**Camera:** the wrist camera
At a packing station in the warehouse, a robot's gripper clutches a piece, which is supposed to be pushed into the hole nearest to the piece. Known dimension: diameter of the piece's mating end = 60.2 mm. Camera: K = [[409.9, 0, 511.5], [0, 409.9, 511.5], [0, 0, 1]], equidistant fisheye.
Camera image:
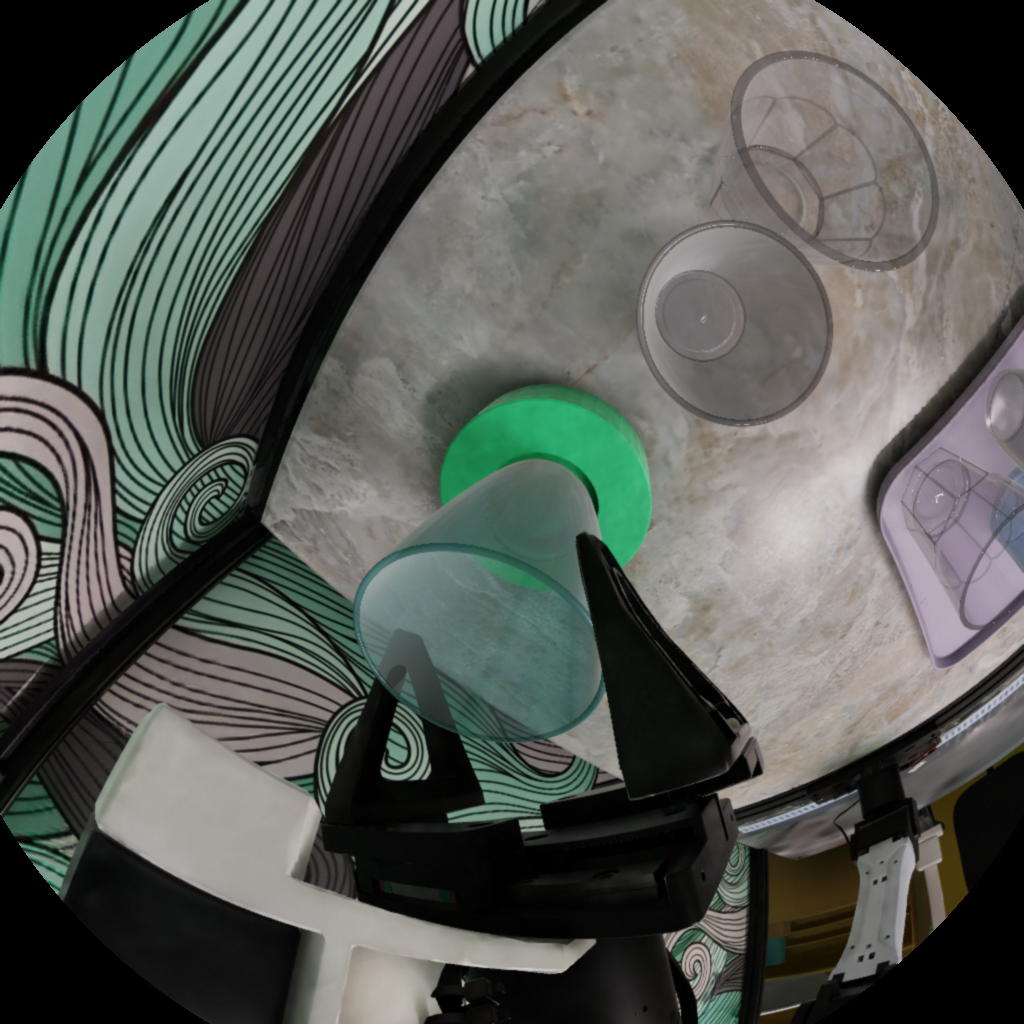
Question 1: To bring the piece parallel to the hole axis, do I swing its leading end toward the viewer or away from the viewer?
Toward
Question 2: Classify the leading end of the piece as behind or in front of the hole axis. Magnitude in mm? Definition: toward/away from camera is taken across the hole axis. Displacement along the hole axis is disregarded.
0 mm
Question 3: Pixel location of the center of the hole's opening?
(540, 506)
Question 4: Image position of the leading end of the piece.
(538, 509)
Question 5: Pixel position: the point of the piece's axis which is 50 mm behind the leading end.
(519, 556)
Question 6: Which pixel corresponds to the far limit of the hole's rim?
(523, 549)
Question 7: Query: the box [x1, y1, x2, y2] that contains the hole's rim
[485, 452, 598, 554]
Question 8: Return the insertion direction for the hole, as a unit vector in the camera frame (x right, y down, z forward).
[0.25, -0.48, 0.84]
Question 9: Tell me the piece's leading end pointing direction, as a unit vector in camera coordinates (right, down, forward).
[0.22, -0.40, 0.89]
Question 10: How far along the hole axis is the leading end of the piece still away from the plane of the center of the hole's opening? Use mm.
3 mm
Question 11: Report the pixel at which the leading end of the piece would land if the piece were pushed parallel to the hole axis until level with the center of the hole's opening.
(539, 506)
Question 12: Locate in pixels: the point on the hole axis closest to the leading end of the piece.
(539, 509)
